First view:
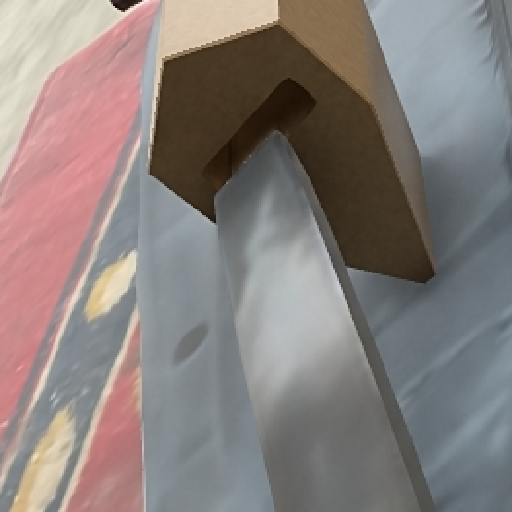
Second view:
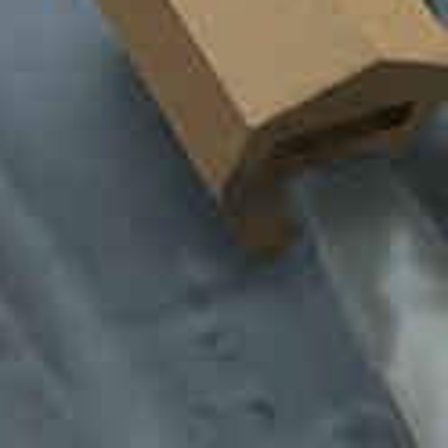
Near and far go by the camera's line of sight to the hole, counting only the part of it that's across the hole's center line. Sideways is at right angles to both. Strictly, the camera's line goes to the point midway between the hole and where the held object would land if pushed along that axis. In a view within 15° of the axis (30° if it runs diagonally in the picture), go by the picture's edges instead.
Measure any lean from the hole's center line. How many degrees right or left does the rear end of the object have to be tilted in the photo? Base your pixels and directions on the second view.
4° right.
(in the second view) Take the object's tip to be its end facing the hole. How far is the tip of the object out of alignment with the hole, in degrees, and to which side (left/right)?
4 degrees, right
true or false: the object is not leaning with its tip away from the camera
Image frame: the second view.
true
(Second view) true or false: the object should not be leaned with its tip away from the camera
false
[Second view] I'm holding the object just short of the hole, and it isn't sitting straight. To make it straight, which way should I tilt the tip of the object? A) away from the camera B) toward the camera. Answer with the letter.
A
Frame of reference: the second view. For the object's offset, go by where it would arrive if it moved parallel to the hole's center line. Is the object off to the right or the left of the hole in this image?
The left
